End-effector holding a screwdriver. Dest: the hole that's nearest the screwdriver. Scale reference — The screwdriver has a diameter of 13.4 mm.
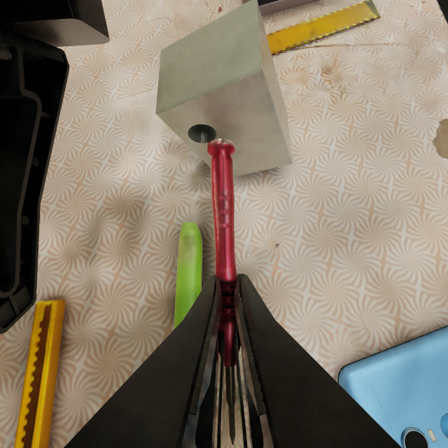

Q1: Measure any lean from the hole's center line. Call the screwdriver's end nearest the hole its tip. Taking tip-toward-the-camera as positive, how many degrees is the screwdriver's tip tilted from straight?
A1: 3 degrees
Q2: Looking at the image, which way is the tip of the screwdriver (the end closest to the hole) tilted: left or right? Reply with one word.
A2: left
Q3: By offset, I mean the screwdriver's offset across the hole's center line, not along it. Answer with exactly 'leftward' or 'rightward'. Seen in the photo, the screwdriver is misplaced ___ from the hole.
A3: rightward
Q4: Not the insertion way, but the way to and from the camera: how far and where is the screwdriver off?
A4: 2.9 mm too close to the camera
